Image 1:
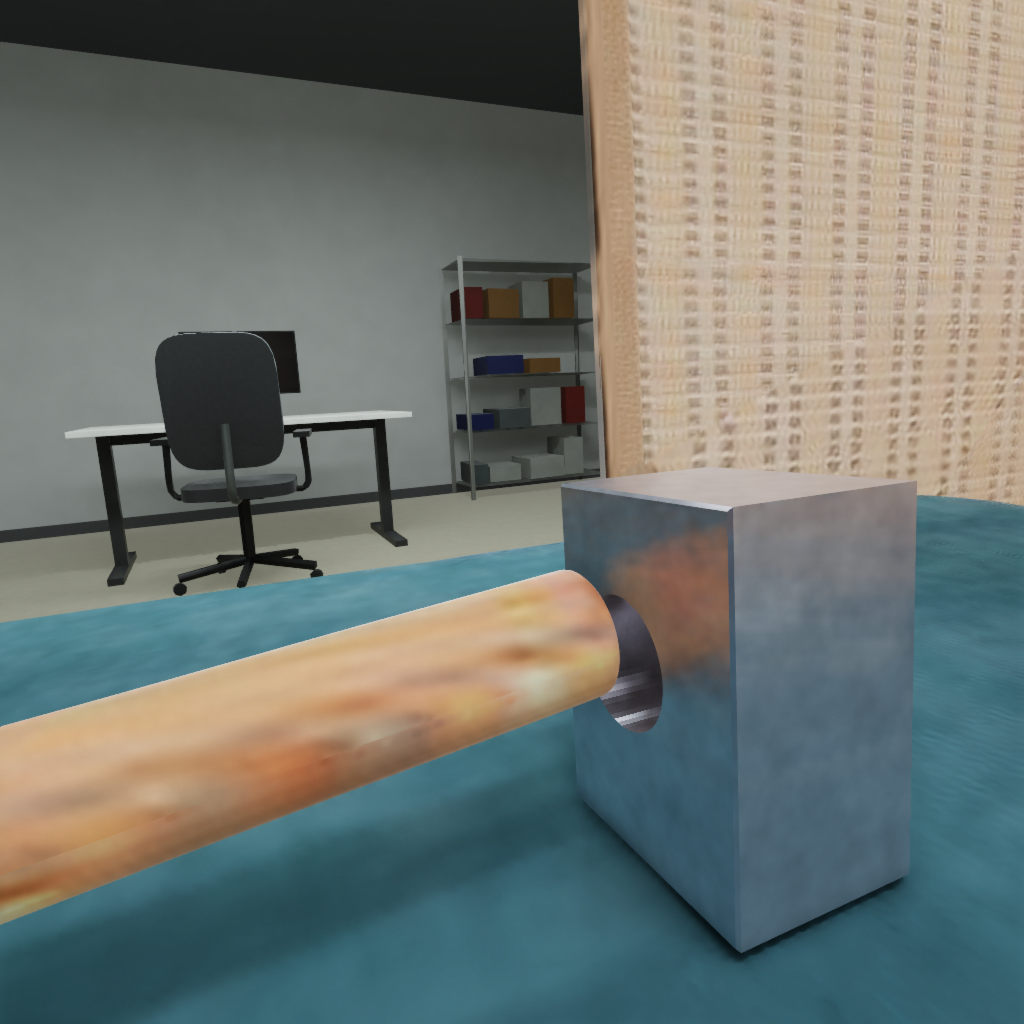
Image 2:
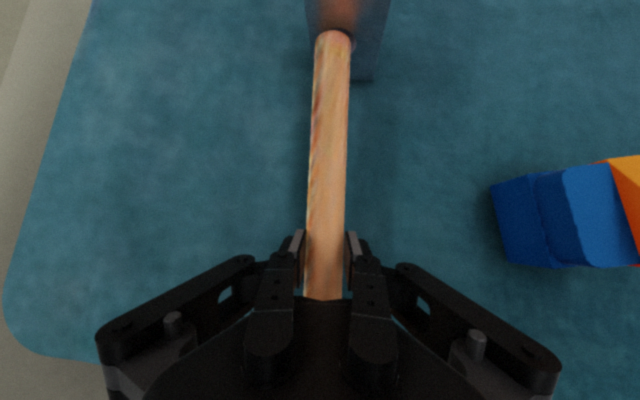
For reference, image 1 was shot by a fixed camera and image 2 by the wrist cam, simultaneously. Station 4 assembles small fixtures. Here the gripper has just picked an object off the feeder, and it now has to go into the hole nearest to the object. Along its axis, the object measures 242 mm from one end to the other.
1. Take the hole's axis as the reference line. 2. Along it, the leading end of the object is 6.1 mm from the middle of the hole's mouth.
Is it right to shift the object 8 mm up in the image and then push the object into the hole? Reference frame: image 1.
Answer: No. That move goes the wrong way. Tilt the object's tail end 5° up in the image, pivoting on its leading end. Move the object 8 mm down in the image. Then guide it straight in.
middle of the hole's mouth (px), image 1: (620, 663)
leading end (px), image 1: (583, 631)
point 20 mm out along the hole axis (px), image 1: (530, 684)
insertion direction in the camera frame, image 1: [0.91, -0.12, 0.39]
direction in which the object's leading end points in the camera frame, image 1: [0.88, -0.20, 0.43]
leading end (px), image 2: (332, 43)
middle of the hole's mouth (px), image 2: (338, 43)
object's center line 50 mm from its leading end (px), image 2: (330, 108)
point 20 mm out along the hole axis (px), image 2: (335, 67)
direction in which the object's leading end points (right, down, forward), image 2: [0.04, -1.00, 0.08]
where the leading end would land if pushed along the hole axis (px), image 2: (333, 36)
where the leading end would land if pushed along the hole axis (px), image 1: (610, 625)

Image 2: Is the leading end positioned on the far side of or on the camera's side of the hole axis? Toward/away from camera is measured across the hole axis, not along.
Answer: camera's side

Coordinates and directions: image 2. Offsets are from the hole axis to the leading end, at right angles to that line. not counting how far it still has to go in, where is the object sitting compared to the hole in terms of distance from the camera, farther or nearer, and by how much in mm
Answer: nearer, 7 mm
